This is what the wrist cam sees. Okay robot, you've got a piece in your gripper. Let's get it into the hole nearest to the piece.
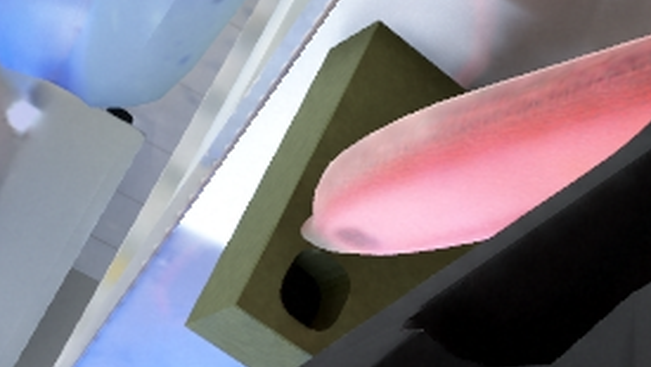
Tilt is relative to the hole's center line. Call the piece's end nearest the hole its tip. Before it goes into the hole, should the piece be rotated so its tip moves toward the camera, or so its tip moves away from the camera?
It should be rotated so its tip moves toward the camera.
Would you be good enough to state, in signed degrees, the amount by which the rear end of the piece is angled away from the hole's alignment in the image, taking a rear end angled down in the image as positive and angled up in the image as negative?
+2°
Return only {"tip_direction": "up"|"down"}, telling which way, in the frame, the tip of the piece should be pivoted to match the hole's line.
{"tip_direction": "down"}
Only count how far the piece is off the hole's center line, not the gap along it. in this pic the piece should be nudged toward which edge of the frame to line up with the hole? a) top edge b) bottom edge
b
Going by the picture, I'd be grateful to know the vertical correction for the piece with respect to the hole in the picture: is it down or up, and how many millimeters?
Down, 10 mm
